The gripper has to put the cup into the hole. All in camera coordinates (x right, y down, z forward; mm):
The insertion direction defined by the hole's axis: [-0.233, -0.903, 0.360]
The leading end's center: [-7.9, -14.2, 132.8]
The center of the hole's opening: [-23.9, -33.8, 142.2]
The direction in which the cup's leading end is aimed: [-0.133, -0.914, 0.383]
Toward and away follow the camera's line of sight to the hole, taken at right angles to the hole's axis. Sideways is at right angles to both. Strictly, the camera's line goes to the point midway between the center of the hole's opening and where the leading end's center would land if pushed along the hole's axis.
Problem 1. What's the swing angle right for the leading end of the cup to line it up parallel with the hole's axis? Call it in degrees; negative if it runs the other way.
-6

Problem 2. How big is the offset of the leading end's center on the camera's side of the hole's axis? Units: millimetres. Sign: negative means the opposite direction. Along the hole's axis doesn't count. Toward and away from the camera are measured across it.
1

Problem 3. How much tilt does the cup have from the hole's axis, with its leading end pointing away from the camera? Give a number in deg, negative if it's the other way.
1

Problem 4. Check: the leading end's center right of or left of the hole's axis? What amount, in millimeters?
right, 11 mm
